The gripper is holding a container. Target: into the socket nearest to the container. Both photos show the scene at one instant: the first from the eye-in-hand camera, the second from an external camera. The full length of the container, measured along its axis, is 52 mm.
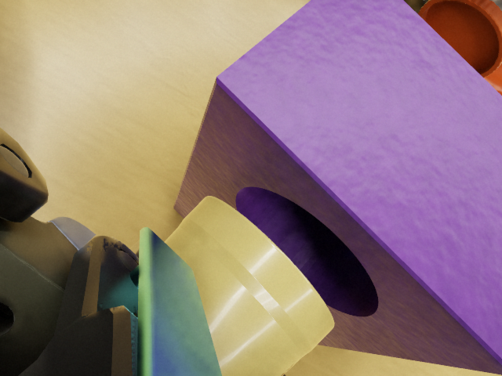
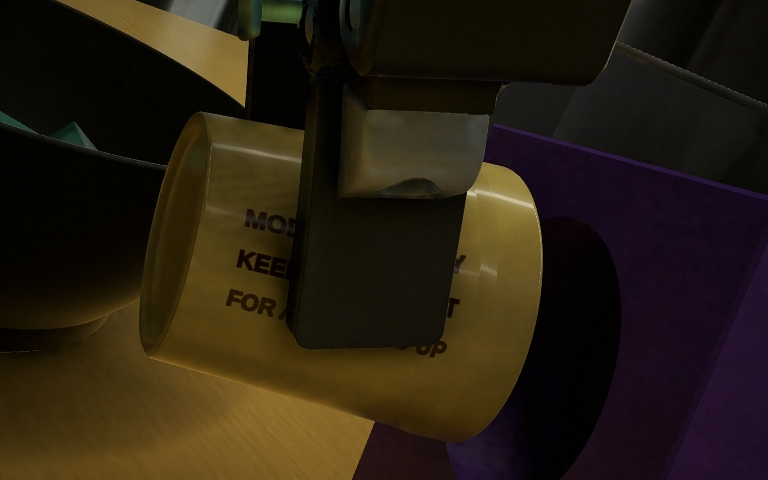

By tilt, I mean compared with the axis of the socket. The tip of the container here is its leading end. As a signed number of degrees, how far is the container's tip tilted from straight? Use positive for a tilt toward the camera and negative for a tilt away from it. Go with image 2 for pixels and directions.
+3°
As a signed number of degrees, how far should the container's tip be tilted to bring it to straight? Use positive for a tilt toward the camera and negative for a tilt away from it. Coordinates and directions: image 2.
-3°
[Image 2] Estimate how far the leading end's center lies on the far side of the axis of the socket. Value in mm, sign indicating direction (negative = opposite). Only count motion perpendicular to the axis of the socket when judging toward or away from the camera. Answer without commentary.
+5
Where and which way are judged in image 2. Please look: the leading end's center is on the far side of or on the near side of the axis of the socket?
far side
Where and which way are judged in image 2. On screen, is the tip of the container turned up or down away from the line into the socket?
up
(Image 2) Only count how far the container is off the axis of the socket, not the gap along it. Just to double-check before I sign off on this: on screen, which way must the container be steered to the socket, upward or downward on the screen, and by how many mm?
Downward, 6 mm
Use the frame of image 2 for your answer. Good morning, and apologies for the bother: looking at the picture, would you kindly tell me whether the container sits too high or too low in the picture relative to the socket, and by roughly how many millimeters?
Too high, by 6 mm
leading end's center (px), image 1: (266,261)
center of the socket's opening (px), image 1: (300,254)
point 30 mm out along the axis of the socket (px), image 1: (225,339)
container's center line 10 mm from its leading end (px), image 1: (238,290)
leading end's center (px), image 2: (470,302)
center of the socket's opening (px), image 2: (523,358)
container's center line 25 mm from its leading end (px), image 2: (334,274)
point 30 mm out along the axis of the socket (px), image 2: (369,309)
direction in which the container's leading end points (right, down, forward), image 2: [0.91, 0.20, 0.37]
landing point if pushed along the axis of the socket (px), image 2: (517,318)
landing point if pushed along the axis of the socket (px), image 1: (291,234)
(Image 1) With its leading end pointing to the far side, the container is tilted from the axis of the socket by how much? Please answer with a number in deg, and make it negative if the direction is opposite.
-6
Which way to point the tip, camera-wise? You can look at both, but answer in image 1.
Away from the camera.
